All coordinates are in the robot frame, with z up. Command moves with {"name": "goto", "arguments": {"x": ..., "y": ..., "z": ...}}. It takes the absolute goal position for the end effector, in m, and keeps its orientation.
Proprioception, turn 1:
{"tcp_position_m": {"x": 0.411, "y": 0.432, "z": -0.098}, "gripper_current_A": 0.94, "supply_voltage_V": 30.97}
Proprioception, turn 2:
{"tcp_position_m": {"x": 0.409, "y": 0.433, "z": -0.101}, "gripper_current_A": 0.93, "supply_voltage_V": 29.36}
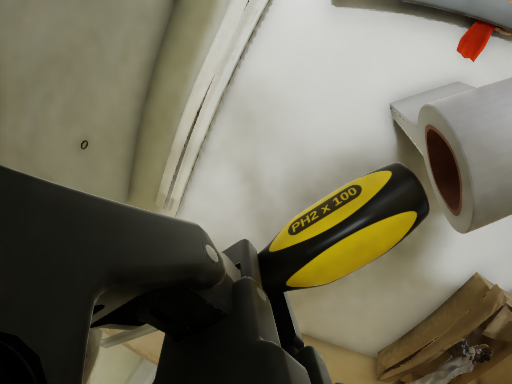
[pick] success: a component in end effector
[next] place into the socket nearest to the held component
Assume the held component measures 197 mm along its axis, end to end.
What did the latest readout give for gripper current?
0.93 A
